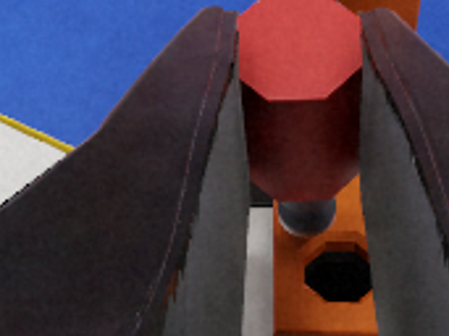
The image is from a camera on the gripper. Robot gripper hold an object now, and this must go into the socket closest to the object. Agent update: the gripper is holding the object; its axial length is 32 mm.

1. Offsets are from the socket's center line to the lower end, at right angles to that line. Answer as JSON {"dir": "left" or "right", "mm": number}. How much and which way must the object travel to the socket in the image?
{"dir": "right", "mm": 3.7}
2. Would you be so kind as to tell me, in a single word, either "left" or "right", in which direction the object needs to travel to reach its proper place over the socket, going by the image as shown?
right
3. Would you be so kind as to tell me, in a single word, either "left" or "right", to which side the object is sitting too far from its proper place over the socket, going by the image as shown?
left
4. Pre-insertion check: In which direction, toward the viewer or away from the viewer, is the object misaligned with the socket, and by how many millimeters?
Away from the viewer, 3.6 mm
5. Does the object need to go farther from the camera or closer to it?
Closer to the camera, by 3.6 mm.
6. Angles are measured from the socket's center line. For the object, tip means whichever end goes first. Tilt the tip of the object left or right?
Left
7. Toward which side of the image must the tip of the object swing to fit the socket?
Left
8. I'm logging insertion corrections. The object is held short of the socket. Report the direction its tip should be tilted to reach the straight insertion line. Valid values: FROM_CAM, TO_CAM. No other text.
TO_CAM
